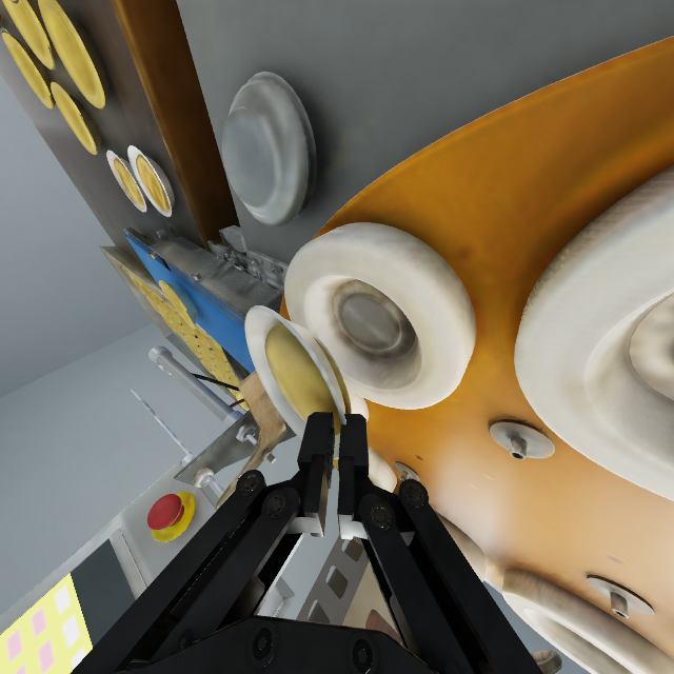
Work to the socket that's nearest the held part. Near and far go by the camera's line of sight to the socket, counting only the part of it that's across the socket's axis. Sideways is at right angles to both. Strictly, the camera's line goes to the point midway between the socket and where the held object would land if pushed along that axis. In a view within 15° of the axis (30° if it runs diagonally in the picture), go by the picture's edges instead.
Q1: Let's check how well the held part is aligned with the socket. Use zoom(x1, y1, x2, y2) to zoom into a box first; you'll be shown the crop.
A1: zoom(260, 160, 550, 450)
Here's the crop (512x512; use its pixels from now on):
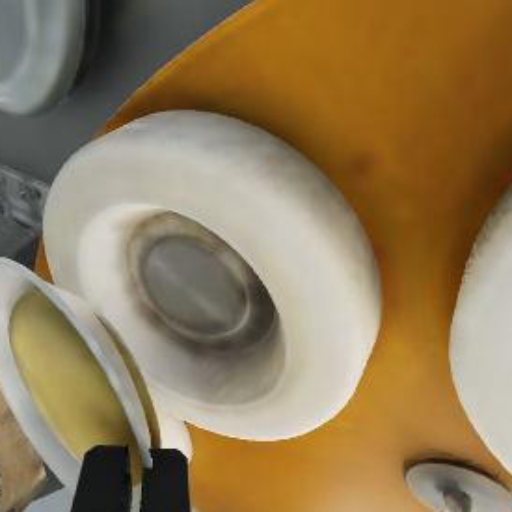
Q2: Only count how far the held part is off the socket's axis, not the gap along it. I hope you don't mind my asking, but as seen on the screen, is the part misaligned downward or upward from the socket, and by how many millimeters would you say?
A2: Upward, 4.4 mm
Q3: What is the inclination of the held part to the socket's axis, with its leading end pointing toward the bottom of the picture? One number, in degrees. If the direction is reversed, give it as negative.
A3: 12
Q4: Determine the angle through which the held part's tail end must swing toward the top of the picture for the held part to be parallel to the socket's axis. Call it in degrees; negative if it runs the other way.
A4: -12
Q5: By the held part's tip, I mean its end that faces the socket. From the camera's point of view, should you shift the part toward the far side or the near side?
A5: The near side
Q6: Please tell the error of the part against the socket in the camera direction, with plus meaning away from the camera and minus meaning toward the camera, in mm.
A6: +7.3 mm
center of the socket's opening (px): [168, 317]
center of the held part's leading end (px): [92, 371]
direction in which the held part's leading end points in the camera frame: [0.72, -0.40, 0.57]
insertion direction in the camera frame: [0.60, -0.56, 0.57]
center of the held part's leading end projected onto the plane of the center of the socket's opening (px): [148, 317]
